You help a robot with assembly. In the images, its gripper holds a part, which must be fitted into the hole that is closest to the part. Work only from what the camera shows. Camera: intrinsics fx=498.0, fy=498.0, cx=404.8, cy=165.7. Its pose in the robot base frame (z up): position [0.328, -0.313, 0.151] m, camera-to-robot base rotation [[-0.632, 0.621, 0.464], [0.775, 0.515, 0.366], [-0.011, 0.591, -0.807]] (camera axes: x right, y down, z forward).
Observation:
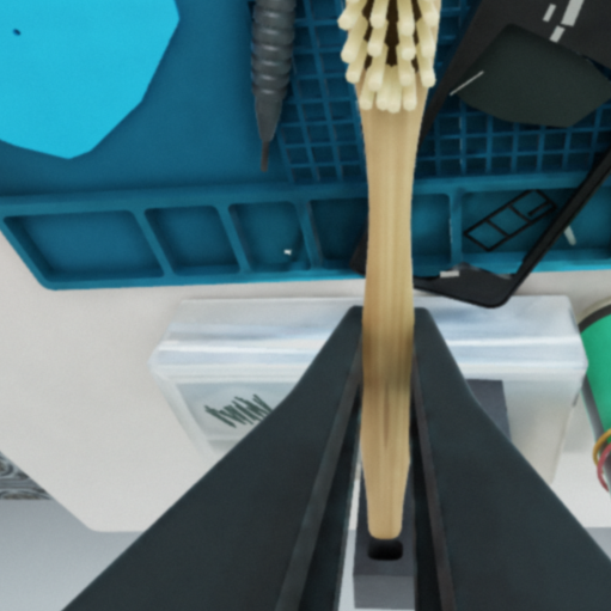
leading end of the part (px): (384, 534)
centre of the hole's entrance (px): (385, 549)
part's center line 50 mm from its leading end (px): (386, 458)
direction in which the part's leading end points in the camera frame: [-0.03, 0.82, 0.58]
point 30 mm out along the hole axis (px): (387, 512)
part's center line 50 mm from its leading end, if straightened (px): (388, 462)
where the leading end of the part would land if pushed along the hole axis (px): (384, 541)

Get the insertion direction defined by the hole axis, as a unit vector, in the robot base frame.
[0.80, 0.60, 0.00]

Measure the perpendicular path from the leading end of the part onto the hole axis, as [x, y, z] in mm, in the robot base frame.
[-0.2, 0.3, 2.2]

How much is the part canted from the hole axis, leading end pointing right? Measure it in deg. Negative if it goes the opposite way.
1

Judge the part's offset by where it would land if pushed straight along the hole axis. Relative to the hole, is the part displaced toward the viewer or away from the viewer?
Away from the viewer

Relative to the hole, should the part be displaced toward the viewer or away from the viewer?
Toward the viewer

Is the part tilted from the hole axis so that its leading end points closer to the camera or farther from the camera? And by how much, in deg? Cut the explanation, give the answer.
closer, 1°

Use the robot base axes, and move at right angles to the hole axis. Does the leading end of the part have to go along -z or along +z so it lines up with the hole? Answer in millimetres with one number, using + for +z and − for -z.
2.2
